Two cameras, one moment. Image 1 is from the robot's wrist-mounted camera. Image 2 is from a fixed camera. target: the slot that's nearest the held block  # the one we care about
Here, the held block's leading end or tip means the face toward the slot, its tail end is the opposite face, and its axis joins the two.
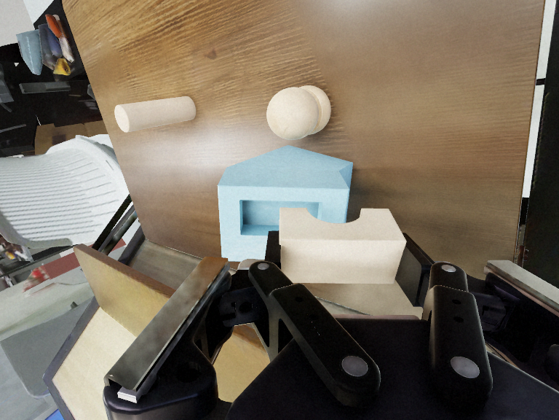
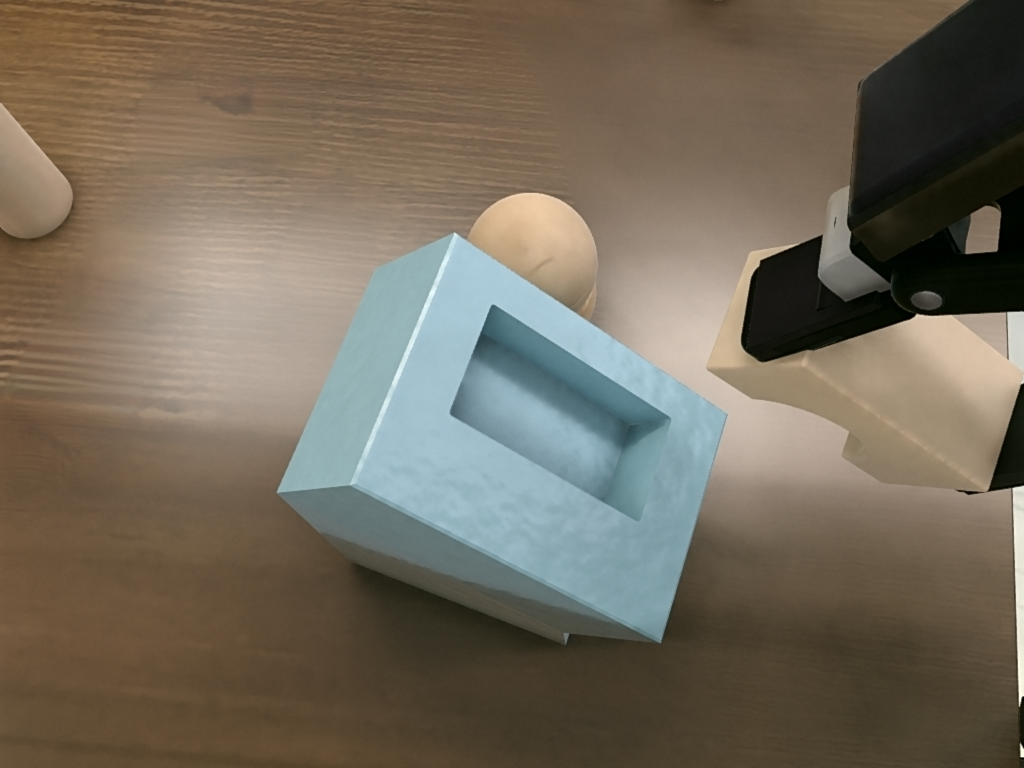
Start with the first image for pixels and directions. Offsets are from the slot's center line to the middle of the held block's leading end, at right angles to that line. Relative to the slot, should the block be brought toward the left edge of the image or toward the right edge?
It should be brought toward the left edge.

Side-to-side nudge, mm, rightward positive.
-32.1 mm

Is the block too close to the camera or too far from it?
Too close

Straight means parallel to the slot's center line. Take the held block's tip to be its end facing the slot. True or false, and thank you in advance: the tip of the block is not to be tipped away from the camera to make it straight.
False

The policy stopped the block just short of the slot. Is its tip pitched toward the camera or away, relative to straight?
Its tip is pitched toward the camera.

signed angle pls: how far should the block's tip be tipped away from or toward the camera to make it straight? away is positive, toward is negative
+7°

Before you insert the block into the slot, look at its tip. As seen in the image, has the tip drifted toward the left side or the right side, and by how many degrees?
The right side, 2 degrees
